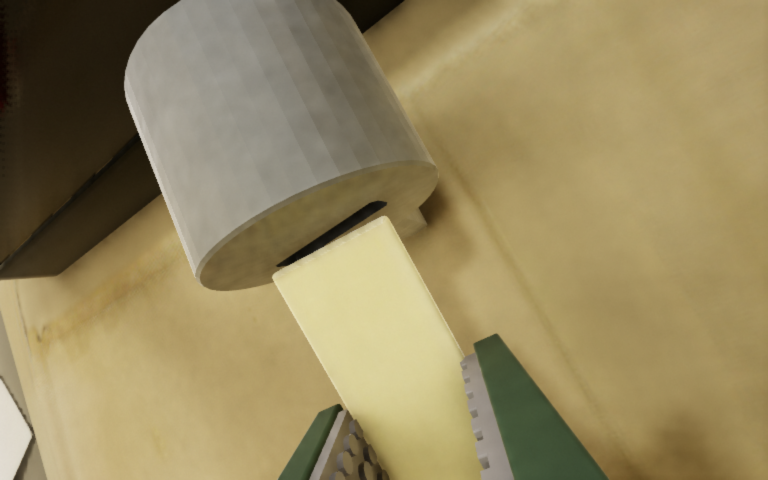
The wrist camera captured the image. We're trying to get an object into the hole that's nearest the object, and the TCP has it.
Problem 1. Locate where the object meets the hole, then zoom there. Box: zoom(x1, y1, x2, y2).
zoom(140, 50, 570, 480)
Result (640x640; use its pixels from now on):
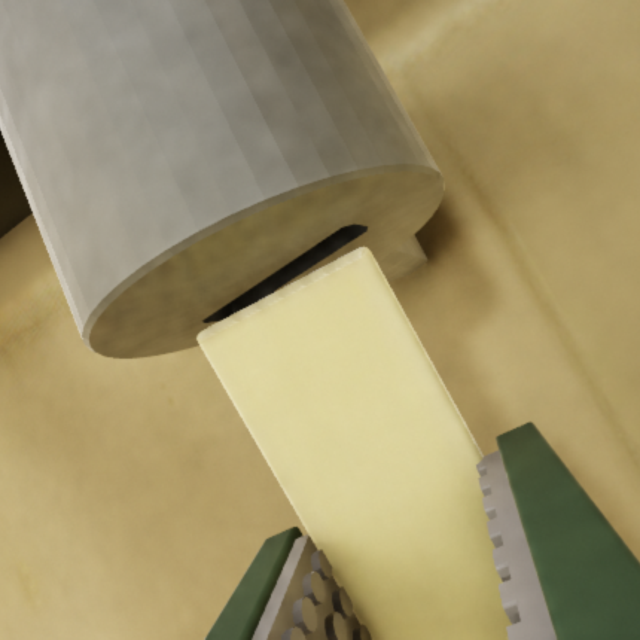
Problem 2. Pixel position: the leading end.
[278, 289]
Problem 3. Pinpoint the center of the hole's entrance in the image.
[282, 277]
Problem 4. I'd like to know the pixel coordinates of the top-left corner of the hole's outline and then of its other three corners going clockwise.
[197, 324], [348, 222], [372, 227], [230, 319]
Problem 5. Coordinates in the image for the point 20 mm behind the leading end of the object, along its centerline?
[362, 438]
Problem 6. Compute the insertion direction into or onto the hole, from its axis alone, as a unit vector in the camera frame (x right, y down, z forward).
[-0.45, -0.88, 0.18]
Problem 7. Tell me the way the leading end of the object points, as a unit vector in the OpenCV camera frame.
[-0.48, -0.88, -0.08]
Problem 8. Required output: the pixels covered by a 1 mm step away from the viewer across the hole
1.9
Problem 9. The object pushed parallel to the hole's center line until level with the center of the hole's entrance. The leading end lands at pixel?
[267, 264]
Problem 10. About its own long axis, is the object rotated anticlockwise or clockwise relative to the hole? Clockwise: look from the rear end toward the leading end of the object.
clockwise
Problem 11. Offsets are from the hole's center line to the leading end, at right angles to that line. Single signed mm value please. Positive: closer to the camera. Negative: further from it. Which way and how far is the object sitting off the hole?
8.3
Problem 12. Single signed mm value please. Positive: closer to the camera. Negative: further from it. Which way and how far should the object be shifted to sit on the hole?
-8.3
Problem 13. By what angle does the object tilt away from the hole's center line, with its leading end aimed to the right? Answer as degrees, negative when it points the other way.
-4
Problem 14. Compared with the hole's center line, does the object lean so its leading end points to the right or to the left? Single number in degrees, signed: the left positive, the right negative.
4
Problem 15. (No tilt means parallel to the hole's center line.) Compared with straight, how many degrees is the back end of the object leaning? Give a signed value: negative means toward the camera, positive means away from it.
+15°
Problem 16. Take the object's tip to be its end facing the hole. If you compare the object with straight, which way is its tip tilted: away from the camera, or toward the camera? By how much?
Toward the camera, 15 degrees
